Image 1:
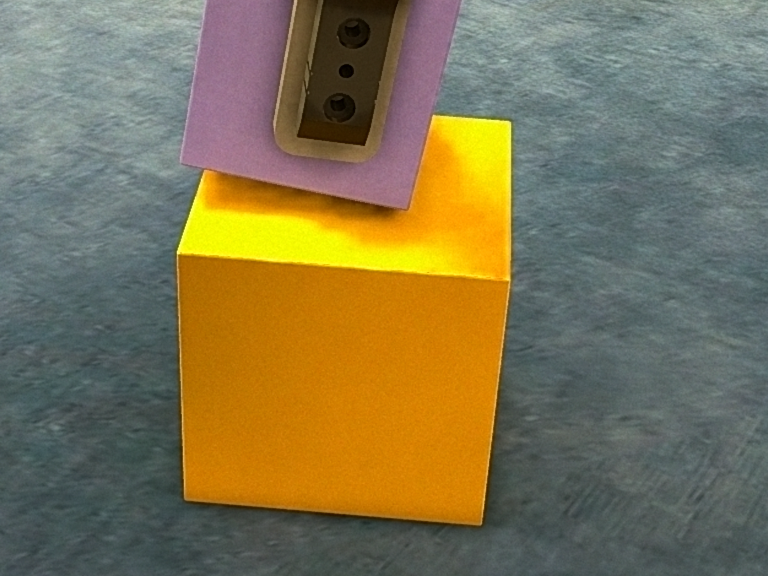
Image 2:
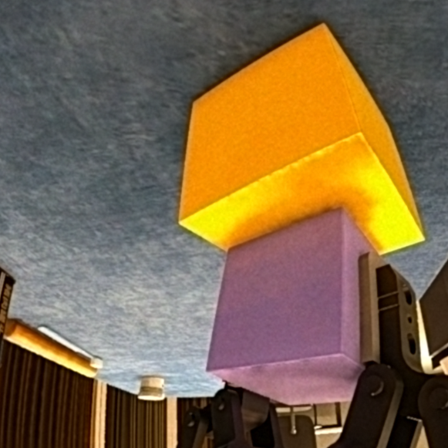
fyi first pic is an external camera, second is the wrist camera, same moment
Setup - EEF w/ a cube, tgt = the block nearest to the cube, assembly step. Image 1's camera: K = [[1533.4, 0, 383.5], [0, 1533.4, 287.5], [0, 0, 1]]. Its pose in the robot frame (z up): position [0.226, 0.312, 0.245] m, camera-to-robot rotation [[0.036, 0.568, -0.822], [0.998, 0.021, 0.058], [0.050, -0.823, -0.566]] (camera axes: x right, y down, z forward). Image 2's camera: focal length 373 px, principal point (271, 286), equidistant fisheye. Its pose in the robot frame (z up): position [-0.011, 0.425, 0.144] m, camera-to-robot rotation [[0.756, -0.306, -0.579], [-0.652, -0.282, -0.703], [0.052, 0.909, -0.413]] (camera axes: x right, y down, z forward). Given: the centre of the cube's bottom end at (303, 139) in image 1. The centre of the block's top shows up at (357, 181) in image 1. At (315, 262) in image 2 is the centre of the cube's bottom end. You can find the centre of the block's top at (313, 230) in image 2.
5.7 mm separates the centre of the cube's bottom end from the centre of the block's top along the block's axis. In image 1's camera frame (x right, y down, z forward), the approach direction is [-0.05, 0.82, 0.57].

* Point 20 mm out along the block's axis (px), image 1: (360, 102)
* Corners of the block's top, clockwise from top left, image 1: (226, 98), (511, 120), (511, 280), (175, 252)
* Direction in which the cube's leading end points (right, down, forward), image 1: [-0.21, 0.84, 0.50]
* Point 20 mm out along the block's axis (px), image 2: (319, 279)
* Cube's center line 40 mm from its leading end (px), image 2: (310, 359)
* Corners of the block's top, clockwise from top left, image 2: (177, 223), (362, 132), (425, 240), (285, 286)
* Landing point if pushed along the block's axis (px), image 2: (314, 250)
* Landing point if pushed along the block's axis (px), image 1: (302, 161)

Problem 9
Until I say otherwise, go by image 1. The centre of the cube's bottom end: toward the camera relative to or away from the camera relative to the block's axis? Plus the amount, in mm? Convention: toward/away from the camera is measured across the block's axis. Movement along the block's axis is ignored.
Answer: Away, 7.9 mm

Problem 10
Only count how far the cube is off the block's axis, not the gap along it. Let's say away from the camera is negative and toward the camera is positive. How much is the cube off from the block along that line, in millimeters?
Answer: -7.9 mm

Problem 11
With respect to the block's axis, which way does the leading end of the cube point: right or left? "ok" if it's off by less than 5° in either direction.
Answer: Left

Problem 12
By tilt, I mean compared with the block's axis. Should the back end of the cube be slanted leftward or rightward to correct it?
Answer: It should be slanted leftward.

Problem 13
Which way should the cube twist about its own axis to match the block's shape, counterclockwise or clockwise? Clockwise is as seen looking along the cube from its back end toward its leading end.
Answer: Clockwise

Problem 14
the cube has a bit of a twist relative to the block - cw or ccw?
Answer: ccw

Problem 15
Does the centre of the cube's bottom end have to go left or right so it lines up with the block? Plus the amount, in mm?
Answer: Right, 12.5 mm

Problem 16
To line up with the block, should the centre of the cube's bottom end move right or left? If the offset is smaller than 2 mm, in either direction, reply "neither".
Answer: Right

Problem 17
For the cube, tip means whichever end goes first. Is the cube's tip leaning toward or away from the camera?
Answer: It's leaning toward the camera.
